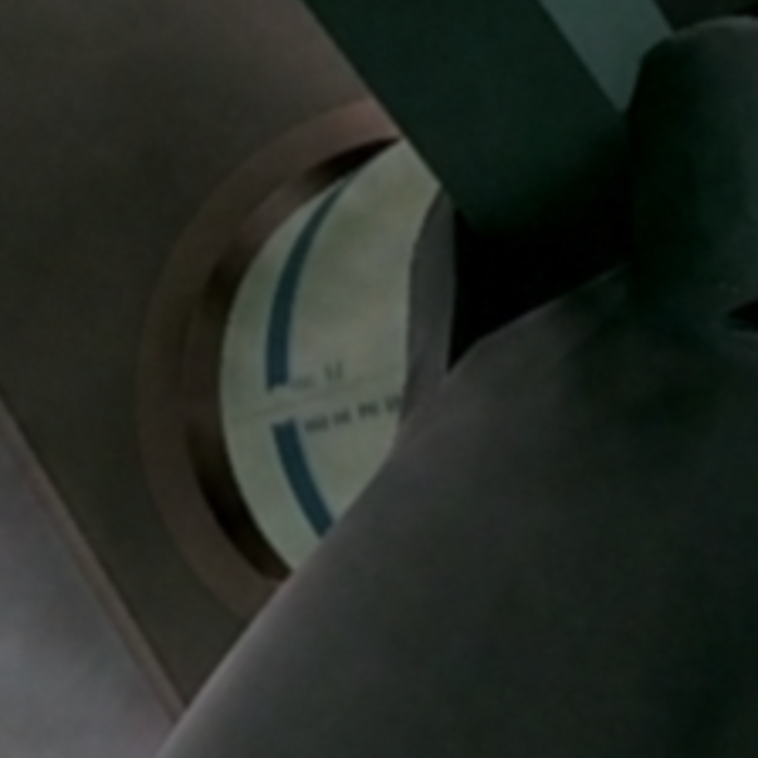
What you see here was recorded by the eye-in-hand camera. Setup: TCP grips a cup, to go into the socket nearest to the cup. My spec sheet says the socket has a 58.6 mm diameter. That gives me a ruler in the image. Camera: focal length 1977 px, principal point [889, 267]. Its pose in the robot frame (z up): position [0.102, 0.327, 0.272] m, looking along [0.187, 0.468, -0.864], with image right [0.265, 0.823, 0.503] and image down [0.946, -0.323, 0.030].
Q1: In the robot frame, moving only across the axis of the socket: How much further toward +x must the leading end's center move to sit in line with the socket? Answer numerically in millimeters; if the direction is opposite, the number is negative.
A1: 1
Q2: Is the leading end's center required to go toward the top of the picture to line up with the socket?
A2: yes
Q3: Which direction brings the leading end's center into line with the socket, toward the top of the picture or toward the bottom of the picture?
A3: up
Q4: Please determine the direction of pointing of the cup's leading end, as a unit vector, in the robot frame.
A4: [0.12, -0.33, -0.94]
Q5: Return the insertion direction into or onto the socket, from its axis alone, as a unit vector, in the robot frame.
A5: [0.00, 0.00, -1.00]
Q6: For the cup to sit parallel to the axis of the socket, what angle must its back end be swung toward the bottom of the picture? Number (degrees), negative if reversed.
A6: 17
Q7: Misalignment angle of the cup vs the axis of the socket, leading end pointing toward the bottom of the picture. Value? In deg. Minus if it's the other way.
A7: 17
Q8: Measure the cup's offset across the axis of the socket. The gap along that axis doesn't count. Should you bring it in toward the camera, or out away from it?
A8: Out away from it
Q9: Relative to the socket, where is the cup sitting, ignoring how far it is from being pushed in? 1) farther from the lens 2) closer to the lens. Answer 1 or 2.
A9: 2
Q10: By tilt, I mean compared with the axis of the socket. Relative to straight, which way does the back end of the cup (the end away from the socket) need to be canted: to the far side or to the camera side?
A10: Camera side
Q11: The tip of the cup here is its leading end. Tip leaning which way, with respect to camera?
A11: Toward the camera.
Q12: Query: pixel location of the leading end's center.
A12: [439, 399]
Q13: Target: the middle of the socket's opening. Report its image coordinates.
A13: [444, 384]
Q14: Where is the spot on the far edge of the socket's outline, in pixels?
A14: [666, 445]
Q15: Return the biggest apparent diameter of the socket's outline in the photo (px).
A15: 511
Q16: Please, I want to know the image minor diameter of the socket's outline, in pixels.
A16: 487
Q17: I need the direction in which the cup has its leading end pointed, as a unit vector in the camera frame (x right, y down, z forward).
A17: [-0.71, 0.19, 0.68]
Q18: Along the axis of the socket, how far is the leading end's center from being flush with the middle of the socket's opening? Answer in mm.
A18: 11 mm
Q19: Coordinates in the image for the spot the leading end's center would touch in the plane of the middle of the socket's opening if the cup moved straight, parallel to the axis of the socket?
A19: [410, 390]
